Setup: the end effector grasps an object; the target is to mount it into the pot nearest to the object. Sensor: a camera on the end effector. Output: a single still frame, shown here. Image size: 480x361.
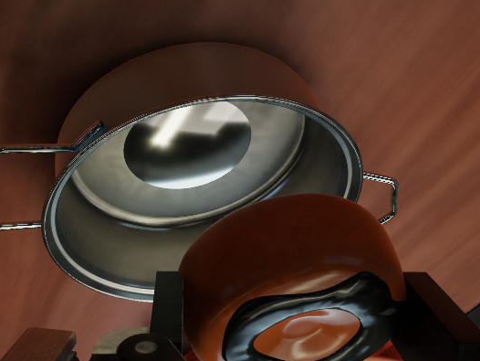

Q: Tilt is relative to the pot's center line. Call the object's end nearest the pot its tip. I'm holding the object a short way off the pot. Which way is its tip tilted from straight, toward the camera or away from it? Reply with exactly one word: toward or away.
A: away
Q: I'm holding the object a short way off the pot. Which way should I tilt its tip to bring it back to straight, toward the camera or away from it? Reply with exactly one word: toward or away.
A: toward
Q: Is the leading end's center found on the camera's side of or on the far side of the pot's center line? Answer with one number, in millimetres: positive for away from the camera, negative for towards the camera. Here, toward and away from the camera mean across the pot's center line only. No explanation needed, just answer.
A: -0.2
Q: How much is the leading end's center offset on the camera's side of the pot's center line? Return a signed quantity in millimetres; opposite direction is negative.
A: 0.2
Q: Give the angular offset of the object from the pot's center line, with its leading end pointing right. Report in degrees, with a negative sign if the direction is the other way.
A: 0
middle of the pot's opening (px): (206, 219)
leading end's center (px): (277, 259)
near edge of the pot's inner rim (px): (167, 110)
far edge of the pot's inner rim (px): (231, 291)
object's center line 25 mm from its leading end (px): (302, 336)
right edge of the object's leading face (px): (375, 231)
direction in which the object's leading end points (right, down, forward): [-0.16, -0.73, 0.67]
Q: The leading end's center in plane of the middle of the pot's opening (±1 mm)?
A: no
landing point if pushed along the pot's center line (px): (259, 203)
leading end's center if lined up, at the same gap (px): (220, 275)
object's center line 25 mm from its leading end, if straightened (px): (303, 338)
